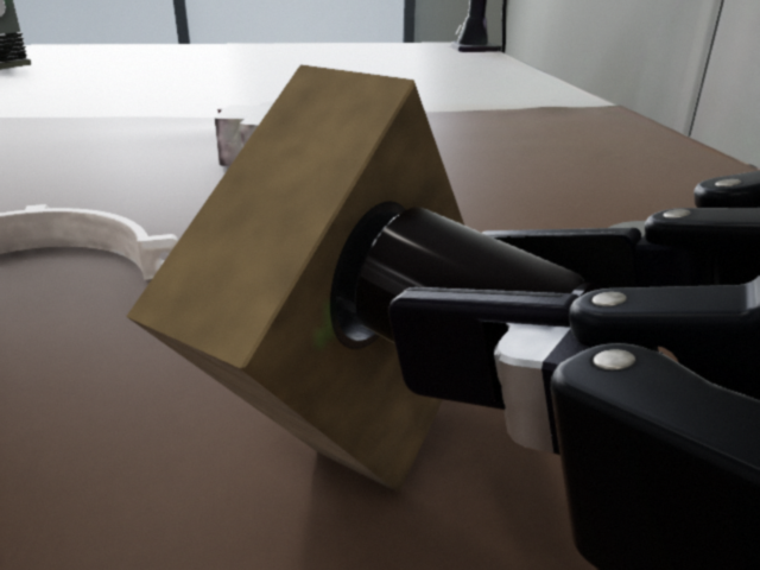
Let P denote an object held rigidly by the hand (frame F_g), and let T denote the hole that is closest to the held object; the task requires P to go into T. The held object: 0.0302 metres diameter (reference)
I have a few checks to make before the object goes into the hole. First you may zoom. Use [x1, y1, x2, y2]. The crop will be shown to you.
[230, 130, 540, 440]
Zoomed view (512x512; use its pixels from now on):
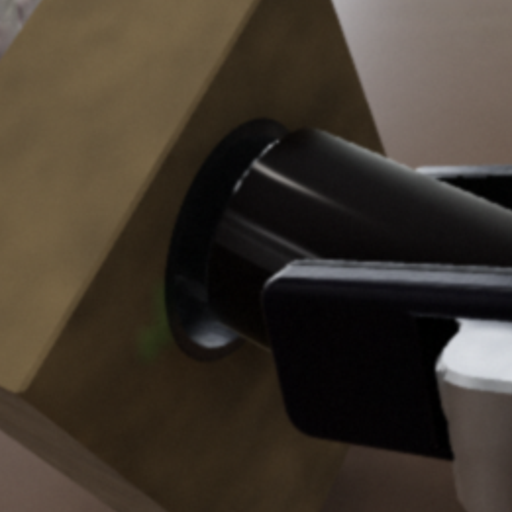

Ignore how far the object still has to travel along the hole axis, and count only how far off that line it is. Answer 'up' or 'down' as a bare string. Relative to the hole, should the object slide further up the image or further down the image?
down

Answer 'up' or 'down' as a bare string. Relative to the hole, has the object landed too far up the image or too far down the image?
up

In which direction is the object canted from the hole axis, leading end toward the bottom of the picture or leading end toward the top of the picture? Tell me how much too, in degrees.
Up, 8°
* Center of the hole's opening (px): (240, 242)
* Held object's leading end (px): (269, 227)
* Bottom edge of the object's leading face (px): (225, 325)
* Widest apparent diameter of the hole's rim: 221 px
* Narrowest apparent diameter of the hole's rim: 108 px
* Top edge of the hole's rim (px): (273, 136)
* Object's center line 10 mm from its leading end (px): (329, 256)
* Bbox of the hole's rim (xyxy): [174, 134, 297, 347]
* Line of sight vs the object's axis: 63°
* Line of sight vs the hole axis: 61°
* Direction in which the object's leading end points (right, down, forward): [-0.79, -0.40, 0.46]
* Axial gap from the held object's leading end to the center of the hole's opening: 3.3 mm
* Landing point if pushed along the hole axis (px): (250, 221)
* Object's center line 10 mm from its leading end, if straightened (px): (333, 246)
